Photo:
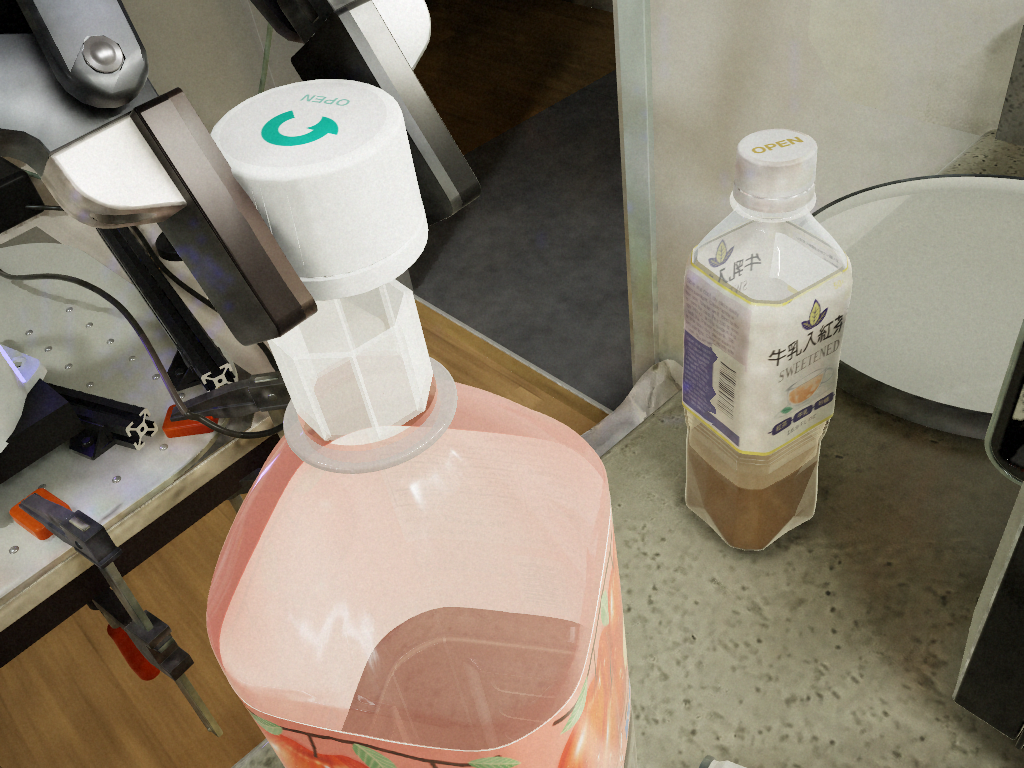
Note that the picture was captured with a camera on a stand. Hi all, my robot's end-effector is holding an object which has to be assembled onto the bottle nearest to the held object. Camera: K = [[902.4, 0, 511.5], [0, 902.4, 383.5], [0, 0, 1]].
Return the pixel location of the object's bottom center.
[337, 243]
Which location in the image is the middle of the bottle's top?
[338, 311]
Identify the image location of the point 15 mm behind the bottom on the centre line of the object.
[316, 167]
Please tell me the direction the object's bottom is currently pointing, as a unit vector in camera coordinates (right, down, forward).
[0.09, 0.70, 0.71]
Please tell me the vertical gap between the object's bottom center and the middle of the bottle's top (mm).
9.6
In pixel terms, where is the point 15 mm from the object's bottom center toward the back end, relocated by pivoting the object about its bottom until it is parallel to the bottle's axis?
[313, 165]
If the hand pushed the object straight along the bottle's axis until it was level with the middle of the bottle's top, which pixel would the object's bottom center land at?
[350, 288]
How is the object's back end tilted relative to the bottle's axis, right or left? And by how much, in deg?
1° right
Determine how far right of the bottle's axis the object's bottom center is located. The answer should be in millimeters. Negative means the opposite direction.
3.3
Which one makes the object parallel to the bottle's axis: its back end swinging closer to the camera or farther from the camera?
farther
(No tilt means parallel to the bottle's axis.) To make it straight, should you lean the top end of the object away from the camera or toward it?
away
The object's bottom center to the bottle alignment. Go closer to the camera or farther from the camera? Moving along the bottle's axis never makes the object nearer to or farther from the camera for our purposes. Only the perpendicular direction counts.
closer
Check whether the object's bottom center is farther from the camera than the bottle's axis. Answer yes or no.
yes
